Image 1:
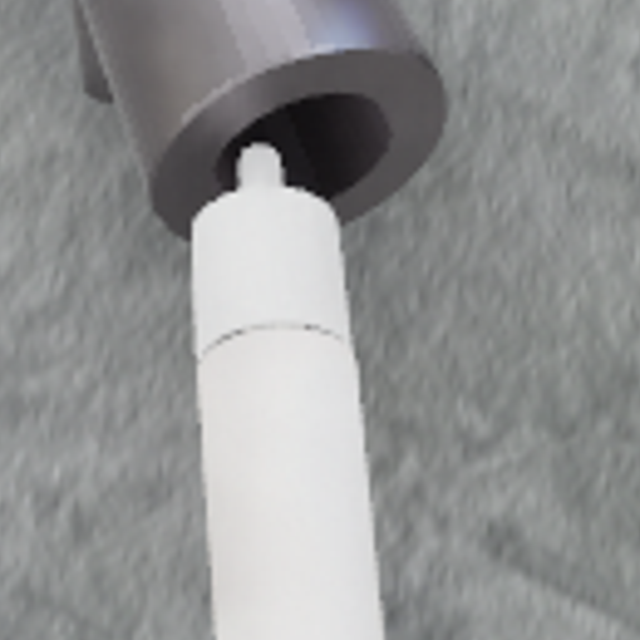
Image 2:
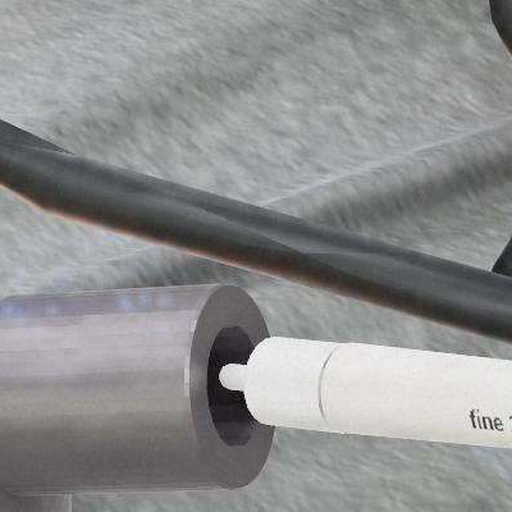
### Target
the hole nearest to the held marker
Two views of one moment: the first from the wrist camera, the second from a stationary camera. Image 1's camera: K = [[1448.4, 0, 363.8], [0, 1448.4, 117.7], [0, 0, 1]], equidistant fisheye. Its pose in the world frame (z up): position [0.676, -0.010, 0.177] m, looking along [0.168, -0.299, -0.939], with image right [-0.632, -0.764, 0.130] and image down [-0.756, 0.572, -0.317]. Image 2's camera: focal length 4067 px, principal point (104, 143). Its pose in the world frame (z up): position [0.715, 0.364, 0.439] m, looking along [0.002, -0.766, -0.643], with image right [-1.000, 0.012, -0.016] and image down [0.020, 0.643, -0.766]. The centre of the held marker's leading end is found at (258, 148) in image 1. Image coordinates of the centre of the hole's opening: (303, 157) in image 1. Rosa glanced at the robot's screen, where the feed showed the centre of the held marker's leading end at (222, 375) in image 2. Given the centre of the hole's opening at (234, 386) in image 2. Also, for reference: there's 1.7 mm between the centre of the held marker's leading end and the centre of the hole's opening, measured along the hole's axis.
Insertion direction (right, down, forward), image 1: [-0.36, -0.75, 0.56]
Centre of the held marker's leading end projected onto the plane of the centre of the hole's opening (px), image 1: (252, 133)
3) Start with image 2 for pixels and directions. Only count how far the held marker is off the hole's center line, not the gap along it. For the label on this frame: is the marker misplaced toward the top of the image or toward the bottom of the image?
Top
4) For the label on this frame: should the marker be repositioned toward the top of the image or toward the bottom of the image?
Bottom
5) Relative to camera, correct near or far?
Far
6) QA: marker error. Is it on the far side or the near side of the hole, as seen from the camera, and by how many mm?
Near side, 7 mm
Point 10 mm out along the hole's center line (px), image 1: (342, 246)
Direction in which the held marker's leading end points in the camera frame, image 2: [-0.75, -0.04, 0.66]
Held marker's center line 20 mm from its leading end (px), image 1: (274, 349)
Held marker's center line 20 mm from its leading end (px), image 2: (337, 387)
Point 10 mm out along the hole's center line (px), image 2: (300, 383)
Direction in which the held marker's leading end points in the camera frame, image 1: [-0.10, -0.76, 0.65]
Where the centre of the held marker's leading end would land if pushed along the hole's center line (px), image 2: (211, 376)
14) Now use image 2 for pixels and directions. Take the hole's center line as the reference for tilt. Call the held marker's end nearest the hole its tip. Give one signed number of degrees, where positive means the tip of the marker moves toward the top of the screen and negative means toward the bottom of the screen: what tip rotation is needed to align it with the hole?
-7
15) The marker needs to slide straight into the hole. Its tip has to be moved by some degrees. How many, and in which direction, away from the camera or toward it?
14 degrees, toward the camera.
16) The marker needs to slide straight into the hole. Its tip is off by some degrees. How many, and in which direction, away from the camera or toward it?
14 degrees, away from the camera.
